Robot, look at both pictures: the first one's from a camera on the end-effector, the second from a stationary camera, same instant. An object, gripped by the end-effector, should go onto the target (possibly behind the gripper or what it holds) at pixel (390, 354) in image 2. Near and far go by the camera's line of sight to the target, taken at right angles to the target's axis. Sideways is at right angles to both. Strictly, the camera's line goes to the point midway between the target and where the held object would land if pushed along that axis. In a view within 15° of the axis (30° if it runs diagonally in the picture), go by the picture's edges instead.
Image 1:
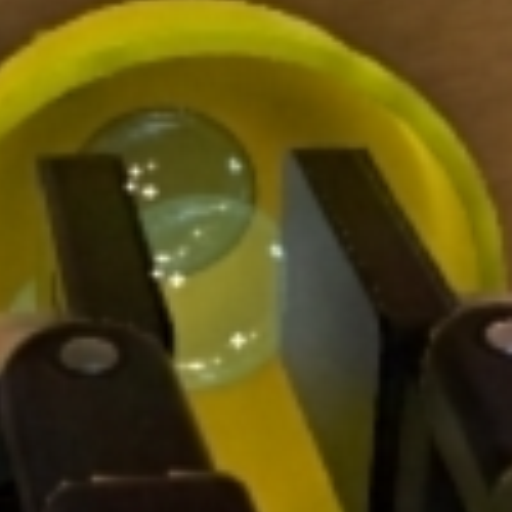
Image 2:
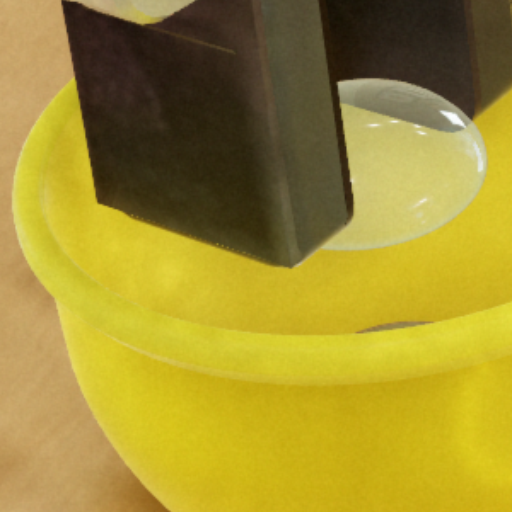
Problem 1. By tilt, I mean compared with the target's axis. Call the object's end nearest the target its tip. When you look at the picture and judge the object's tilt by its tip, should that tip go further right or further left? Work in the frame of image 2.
The tip should go further right.

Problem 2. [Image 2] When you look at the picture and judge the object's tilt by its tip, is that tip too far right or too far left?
The tip is too far left.
